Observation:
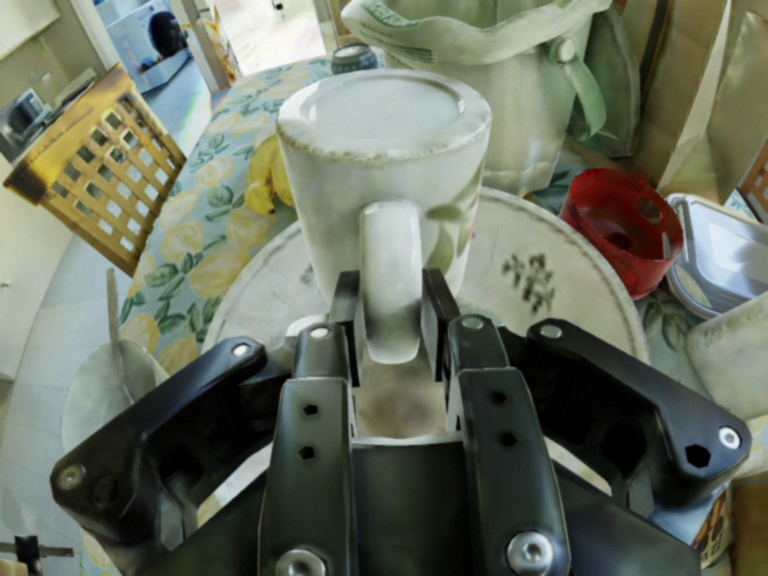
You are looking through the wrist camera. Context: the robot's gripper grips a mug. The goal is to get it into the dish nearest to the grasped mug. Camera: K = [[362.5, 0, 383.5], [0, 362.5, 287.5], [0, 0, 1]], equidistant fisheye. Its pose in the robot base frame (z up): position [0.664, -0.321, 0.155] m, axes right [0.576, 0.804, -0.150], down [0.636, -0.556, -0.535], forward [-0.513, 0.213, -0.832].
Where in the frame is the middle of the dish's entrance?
(418, 354)
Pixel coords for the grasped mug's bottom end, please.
(389, 265)
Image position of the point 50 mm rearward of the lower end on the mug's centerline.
(386, 195)
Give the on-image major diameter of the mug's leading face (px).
147 px
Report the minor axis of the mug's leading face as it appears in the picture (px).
113 px
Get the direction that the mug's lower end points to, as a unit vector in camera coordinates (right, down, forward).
[0.04, 0.60, 0.80]
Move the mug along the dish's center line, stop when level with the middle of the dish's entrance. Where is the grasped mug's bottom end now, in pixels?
(400, 312)
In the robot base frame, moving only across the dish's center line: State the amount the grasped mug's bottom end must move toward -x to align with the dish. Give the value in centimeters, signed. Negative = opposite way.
-3.27
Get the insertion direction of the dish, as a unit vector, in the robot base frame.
[0.00, 0.00, -1.00]
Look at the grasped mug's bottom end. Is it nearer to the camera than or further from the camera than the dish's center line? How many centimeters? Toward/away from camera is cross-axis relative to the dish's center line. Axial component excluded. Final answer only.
further, 3.36 cm
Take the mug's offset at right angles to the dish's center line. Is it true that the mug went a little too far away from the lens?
Yes
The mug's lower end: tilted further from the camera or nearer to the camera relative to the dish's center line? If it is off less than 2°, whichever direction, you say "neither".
nearer
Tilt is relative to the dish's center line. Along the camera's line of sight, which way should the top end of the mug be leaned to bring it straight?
Toward the camera
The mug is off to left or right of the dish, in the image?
Left
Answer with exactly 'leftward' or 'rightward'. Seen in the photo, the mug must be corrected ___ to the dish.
rightward
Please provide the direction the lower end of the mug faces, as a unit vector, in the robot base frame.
[-0.01, -0.13, -0.99]
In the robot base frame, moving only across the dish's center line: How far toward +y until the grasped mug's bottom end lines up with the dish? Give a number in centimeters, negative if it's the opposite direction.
-0.97
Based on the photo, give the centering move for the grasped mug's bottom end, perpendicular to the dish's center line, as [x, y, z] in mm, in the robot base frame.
[32.7, -9.7, 0.0]
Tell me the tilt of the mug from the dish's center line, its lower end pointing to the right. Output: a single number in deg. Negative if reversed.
-7
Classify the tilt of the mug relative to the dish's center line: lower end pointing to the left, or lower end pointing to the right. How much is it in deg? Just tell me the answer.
left, 7°
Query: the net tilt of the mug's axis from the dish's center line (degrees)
8°
